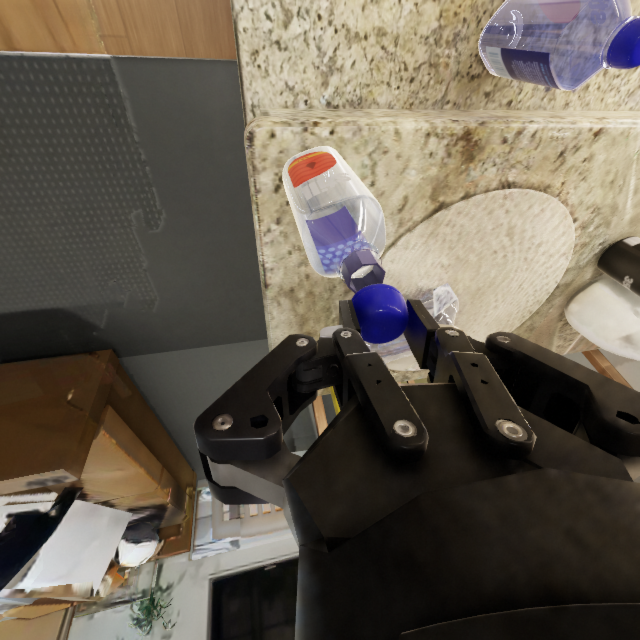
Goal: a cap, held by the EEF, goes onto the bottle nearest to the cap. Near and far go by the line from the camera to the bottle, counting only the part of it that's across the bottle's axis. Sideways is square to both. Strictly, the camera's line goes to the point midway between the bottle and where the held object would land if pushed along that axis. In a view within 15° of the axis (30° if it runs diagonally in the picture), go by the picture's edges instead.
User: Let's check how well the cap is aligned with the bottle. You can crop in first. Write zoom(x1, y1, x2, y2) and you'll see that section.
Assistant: zoom(300, 230, 420, 350)
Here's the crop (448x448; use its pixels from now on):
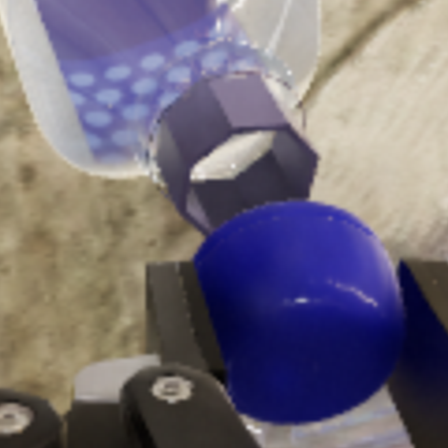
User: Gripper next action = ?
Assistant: Swing the cap's tail end 10° to the right and 5° further from the camera, pivoting on its leading end. Shift the cap 2 mm to the right and 6 mm further from the camera. Then push it straight on.
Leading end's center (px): (283, 274)
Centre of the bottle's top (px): (248, 185)
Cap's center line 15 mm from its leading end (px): (298, 342)
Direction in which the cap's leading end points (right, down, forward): [-0.01, -0.71, 0.71]
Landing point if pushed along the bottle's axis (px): (228, 168)
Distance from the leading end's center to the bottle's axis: 6 mm
